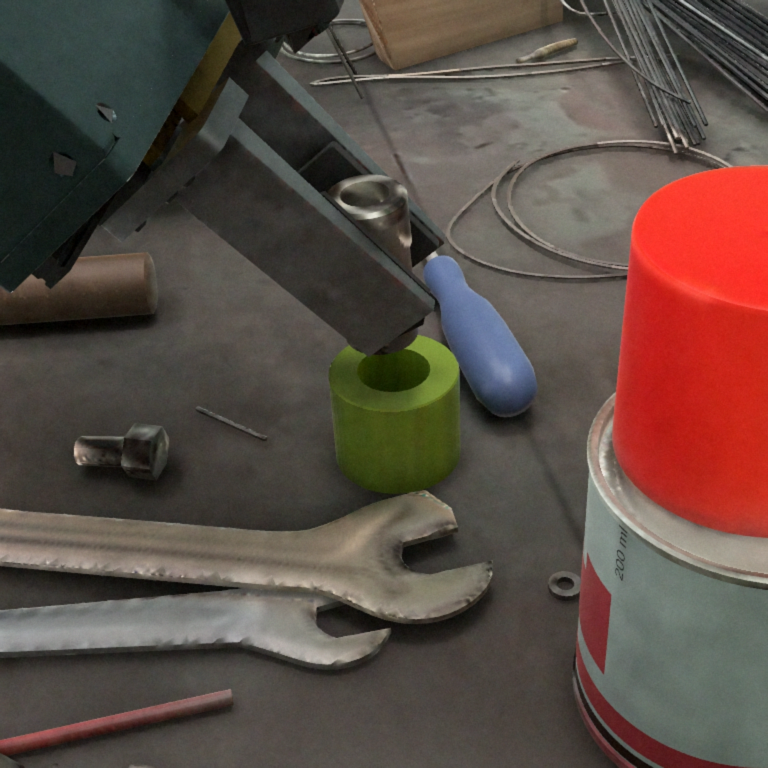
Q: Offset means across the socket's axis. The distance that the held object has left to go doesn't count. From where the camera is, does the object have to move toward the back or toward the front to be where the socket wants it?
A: back

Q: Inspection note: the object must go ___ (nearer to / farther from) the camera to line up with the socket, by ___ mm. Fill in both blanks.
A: Farther from, 9 mm

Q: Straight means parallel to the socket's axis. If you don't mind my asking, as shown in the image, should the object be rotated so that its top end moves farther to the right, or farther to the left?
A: Its top end should move 2.5° farther to the right.

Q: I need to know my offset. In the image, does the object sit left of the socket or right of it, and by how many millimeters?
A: Left of it, 3 mm

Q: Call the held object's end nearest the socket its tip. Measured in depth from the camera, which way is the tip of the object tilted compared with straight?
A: Away from the camera

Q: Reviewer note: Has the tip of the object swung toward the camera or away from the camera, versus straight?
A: The tip has swung 1.9° away from the camera.

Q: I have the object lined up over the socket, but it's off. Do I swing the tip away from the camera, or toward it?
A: Toward the camera.
